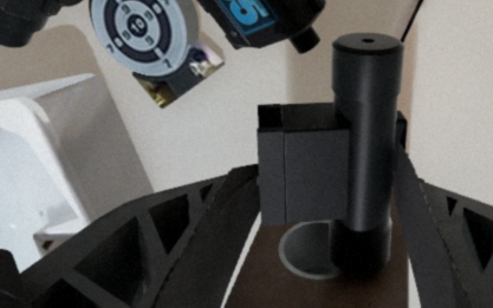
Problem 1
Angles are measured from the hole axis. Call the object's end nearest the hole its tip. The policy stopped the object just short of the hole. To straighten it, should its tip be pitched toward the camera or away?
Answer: Its tip should be pitched away from the camera.
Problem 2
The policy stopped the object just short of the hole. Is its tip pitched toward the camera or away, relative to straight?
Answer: Its tip is pitched toward the camera.
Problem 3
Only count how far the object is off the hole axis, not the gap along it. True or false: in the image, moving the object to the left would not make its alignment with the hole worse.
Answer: True
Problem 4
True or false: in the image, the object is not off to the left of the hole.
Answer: True
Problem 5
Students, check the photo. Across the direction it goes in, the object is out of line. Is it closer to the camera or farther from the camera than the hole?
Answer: Closer
